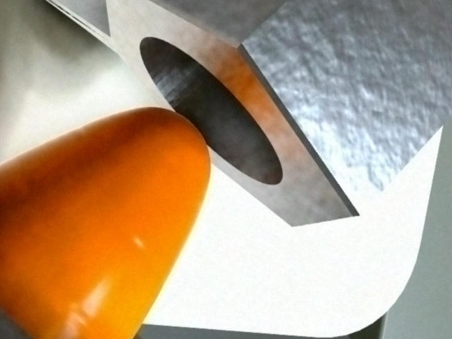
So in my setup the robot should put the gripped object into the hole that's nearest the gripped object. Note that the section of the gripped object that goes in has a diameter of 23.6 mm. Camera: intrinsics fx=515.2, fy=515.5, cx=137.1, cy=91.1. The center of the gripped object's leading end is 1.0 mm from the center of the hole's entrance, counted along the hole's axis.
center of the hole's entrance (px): (206, 112)
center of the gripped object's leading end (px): (193, 126)
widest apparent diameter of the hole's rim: 198 px
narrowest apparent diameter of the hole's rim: 54 px
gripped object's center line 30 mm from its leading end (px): (53, 256)
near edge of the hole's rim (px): (229, 90)
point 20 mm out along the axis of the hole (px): (107, 205)
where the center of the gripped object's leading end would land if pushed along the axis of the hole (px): (197, 122)
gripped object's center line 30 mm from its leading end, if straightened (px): (54, 258)

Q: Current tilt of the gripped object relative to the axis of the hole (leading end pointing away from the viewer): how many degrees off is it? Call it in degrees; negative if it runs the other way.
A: -1

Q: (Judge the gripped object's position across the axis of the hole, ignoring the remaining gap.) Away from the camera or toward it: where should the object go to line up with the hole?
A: Toward it

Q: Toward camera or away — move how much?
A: 8 mm toward the camera.

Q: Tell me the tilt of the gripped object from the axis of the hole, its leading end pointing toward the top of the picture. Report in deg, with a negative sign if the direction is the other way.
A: 0
